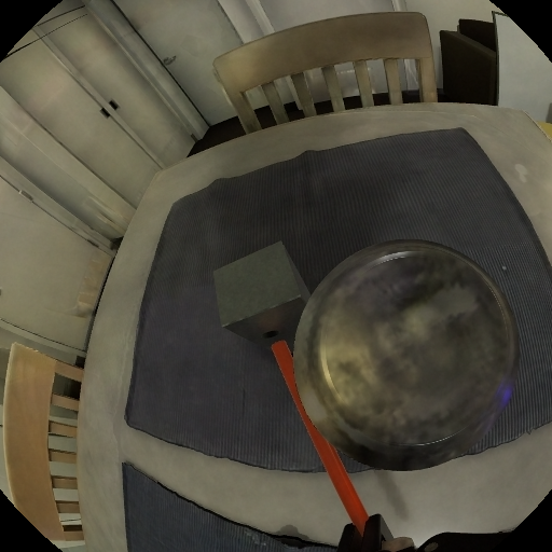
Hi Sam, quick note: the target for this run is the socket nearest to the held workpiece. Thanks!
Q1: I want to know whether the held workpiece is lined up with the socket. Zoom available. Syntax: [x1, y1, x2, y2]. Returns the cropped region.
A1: [220, 290, 330, 400]
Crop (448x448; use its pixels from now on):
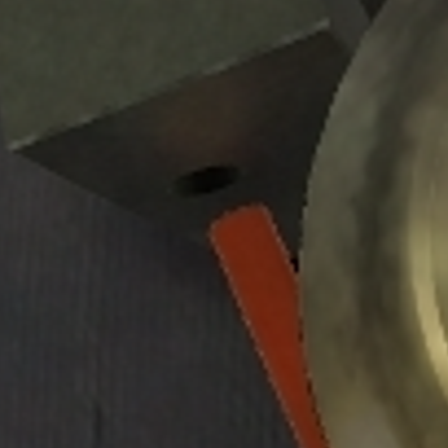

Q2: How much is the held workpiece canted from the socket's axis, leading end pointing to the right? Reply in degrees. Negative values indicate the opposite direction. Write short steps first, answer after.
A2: Leading end at (237, 220)
10 mm back along its center line: (266, 287)
If it were straight, that would be at (257, 291)
The difference has a component of 9.8 px to the right
At about 7.89 px/mm, that's 9.8 / 7.89 = 1.2 mm
Its back end leans asin(1.2 / 10) = 7° that way, so its leading end points to the left
Final answer: -7

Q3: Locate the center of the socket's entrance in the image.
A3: (207, 180)

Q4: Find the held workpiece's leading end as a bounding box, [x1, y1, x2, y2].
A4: [208, 204, 266, 235]

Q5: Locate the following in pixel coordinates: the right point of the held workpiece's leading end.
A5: (266, 208)

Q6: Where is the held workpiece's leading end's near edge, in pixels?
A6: (234, 209)

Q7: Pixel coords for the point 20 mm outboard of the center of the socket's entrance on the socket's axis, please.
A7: (246, 323)

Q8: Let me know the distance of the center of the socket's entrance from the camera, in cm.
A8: 13.1 cm

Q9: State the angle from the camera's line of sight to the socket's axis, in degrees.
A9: 71 deg

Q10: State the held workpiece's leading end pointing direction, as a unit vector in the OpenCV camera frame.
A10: [-0.37, -0.74, 0.57]

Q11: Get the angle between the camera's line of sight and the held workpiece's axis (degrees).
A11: 70 deg

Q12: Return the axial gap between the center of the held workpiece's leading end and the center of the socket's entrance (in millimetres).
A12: 6.4 mm

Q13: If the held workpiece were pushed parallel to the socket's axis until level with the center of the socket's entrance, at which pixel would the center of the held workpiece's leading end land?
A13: (225, 176)

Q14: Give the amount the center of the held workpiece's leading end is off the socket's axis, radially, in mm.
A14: 2.5 mm

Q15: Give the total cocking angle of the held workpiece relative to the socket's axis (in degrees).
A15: 8 deg
